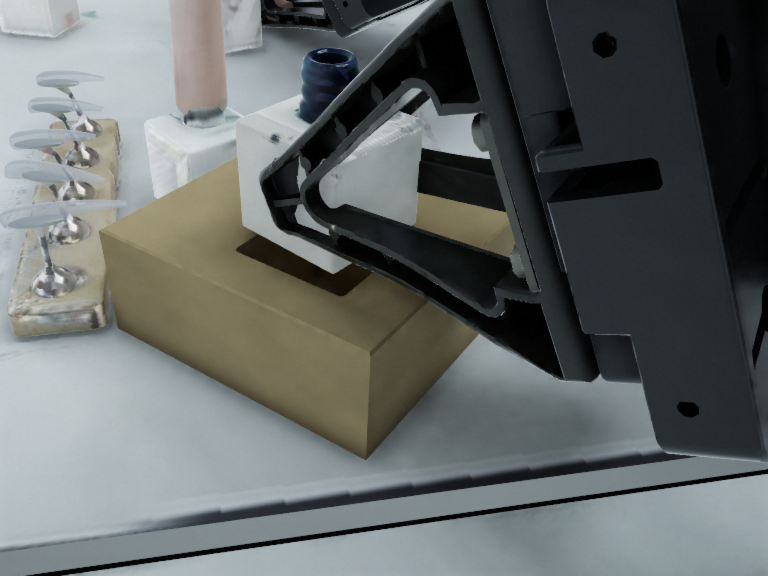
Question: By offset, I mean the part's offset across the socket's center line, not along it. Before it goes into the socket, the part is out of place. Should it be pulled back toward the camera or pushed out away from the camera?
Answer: Pulled back
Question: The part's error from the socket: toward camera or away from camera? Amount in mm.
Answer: Away from camera, 2 mm.
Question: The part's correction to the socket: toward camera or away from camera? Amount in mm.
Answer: Toward camera, 2 mm.
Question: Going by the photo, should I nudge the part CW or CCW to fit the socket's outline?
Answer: Nudge it 6.7° CCW.
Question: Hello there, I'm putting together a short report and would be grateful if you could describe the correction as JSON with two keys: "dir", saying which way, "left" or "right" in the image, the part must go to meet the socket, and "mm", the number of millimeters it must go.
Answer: {"dir": "left", "mm": 1}
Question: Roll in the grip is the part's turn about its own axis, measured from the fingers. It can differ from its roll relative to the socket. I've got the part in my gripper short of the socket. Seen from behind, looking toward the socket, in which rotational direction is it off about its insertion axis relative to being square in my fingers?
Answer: Clockwise
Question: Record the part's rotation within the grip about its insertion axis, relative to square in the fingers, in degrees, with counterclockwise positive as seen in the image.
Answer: -7.4°
